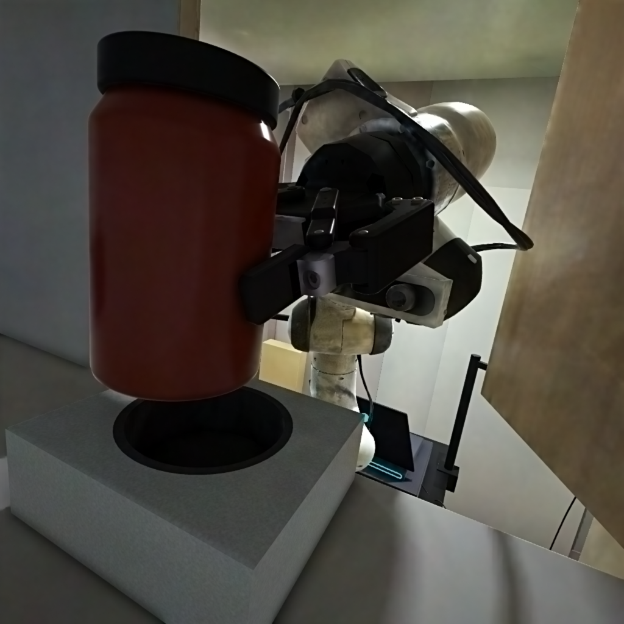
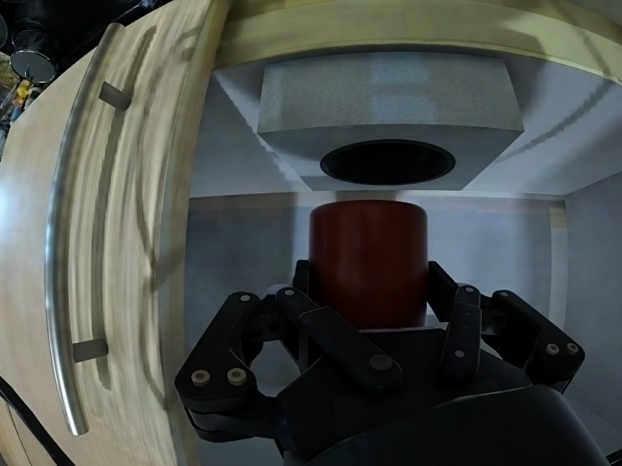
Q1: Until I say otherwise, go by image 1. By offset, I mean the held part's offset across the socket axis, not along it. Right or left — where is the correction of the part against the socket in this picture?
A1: Right
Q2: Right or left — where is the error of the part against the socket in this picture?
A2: Left
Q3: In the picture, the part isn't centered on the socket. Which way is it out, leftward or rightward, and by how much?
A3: Leftward, 14.0 mm
